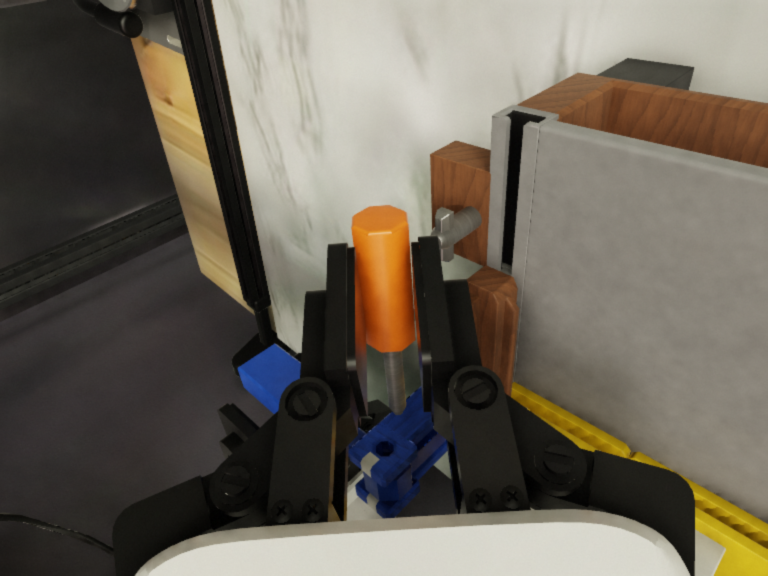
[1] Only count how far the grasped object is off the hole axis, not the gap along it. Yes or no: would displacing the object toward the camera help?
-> Yes

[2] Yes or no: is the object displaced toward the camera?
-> No

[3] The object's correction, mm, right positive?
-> -6.2 mm
